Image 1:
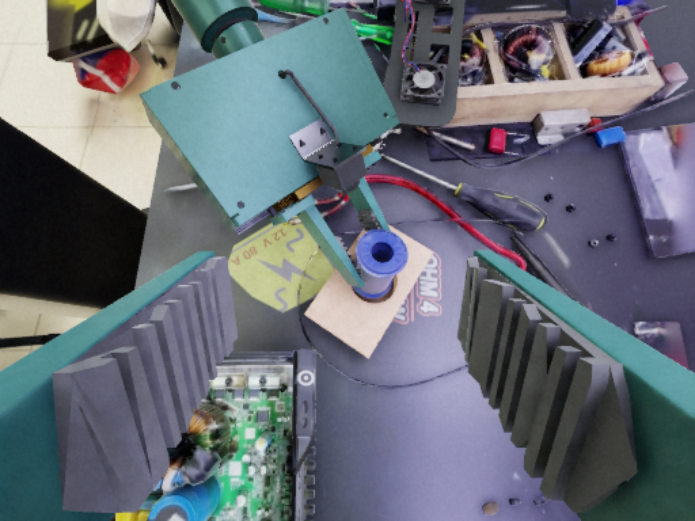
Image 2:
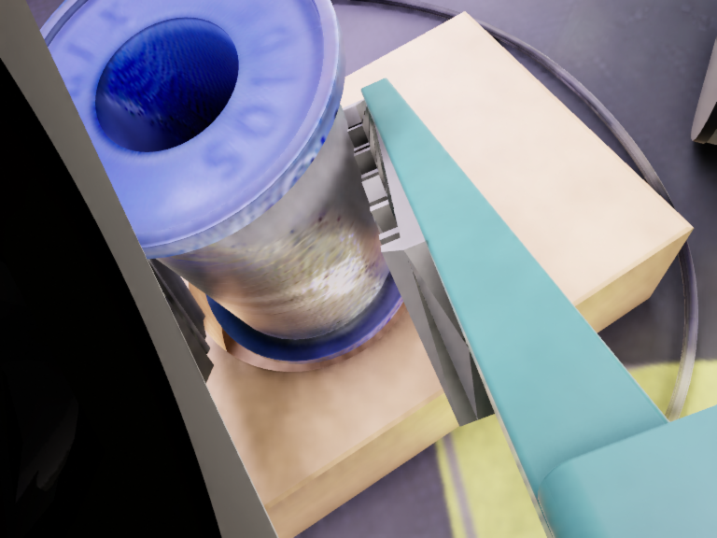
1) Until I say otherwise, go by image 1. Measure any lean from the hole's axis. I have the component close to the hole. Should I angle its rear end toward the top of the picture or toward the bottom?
Bottom
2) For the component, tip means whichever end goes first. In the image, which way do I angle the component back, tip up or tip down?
Tip up
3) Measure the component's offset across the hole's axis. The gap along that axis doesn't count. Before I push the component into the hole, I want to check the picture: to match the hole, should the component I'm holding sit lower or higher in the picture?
lower
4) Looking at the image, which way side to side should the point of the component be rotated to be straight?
Right
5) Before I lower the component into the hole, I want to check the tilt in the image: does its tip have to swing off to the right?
Yes
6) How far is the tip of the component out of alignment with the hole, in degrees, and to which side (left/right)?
5 degrees, left
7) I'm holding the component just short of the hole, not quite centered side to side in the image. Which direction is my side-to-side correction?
Rightward.
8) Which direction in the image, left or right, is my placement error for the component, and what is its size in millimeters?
Left, 2.6 mm
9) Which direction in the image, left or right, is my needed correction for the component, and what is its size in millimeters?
Right, 2.6 mm
